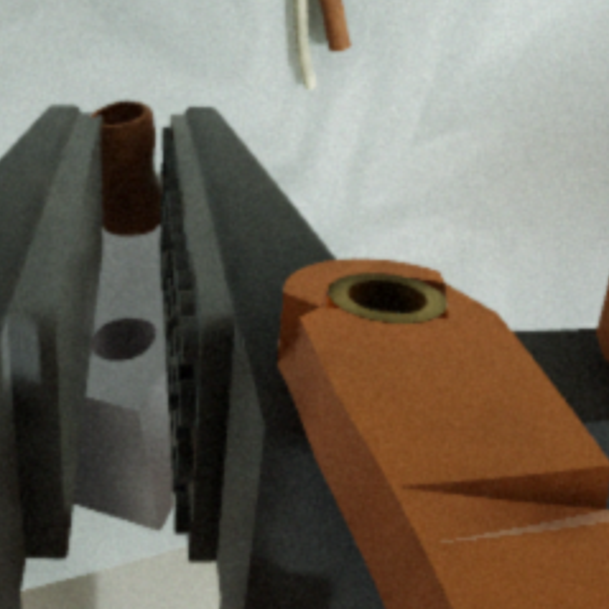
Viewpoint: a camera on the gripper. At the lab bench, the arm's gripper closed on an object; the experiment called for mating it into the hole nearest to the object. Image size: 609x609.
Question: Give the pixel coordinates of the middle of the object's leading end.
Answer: (134, 223)

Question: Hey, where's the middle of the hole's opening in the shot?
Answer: (123, 338)

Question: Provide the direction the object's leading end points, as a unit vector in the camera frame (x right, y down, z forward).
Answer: [0.09, 0.81, 0.58]

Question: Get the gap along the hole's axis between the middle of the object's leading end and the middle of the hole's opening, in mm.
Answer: 24.9

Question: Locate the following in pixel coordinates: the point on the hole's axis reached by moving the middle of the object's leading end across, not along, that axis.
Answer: (101, 211)

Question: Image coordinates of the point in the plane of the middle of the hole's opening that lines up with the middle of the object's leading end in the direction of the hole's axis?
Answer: (153, 353)

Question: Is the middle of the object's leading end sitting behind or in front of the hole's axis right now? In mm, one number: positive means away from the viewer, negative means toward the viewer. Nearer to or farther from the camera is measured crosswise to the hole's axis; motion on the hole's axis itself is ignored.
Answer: -4.5

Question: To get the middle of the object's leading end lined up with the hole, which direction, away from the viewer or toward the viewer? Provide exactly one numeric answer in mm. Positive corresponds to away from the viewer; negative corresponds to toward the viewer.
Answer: +4.5
